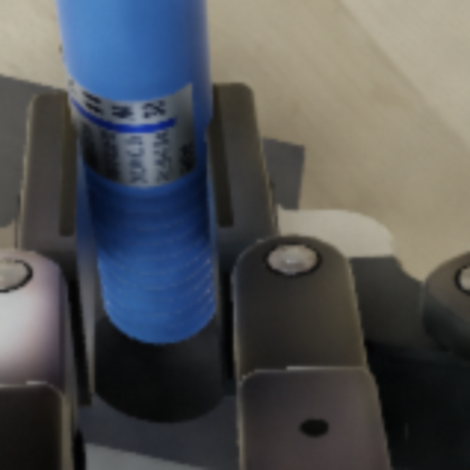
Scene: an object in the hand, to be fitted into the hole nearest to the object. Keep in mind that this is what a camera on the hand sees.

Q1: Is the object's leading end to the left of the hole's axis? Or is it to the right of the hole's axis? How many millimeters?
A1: left, 1.7 mm
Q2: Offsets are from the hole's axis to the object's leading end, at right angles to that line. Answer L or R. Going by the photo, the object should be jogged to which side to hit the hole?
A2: R
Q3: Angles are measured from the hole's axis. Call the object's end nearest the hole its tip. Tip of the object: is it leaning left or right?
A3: Right.
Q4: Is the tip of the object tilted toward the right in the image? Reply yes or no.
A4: yes
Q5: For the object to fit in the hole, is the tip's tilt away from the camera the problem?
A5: Yes
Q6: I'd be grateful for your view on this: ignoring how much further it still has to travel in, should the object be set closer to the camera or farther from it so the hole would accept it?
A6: closer
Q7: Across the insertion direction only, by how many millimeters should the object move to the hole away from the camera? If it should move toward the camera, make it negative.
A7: -7.7 mm
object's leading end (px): [162, 294]
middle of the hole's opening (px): [157, 362]
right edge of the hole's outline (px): [231, 381]
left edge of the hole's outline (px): [81, 343]
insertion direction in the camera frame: [-0.21, 0.69, 0.69]
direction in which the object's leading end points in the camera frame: [0.01, 0.54, 0.84]
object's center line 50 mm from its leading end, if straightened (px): [235, 6]
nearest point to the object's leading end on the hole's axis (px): [164, 336]
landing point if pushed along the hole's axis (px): [155, 321]
